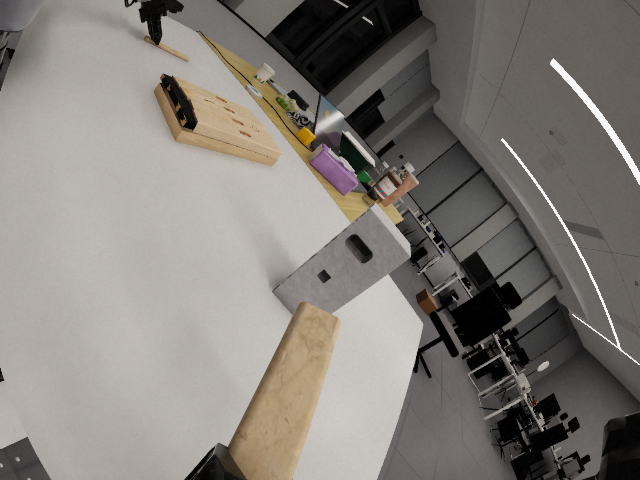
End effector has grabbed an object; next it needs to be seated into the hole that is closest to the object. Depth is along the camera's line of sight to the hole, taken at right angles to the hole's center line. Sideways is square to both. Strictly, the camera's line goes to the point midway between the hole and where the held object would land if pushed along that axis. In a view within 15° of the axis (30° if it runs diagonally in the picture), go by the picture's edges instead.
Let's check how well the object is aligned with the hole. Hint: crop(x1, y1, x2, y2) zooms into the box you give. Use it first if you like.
crop(170, 200, 450, 480)
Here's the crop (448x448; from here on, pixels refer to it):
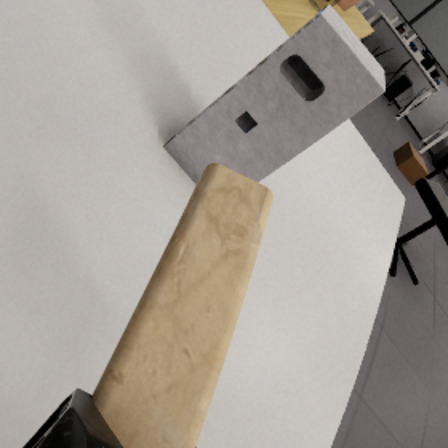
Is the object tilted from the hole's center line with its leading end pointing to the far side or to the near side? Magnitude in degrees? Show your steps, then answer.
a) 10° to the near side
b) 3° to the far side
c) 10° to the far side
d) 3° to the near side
Leading end at (238, 184)
50 mm back along its center line: (189, 309)
If it were straight, that would be at (178, 281)
The difference has a component of 22.2 px to the far side
At about 2.57 px/mm, that's 22.2 / 2.57 = 8.6 mm
Its tail end leans asin(8.6 / 50) = 10° that way, so its leading end points to the near side
So: a
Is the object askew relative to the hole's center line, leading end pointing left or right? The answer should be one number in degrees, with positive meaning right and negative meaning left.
-7
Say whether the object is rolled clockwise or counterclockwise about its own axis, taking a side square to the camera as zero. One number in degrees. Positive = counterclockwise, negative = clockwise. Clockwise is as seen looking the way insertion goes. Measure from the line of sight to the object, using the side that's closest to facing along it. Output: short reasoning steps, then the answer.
Across its leading end, its midline runs from (204, 167) to (271, 200)
Square to the camera, that would run from (203, 171) to (273, 197)
So it's rolled about 8° clockwise
So: -8
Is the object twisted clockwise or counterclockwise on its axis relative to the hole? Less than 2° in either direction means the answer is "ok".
counterclockwise
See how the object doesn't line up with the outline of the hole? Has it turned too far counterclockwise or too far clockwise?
counterclockwise
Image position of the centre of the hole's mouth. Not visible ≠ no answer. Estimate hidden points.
(302, 78)
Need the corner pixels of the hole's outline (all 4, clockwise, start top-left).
(275, 67), (295, 50), (328, 89), (308, 105)
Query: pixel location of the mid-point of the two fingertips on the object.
(131, 425)
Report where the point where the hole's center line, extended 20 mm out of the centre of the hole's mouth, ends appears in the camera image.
(296, 88)
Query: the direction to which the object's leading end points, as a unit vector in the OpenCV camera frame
[0.24, -0.44, 0.86]
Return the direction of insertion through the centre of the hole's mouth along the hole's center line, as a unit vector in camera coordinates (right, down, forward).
[0.28, -0.24, 0.93]
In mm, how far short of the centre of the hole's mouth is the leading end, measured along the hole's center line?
Unclear from this far: probably 121 to 149 mm. A closer look would settle it.
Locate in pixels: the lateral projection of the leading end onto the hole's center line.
(239, 185)
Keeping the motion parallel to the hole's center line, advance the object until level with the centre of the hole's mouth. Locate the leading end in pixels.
(301, 77)
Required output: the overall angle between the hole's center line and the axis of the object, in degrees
12
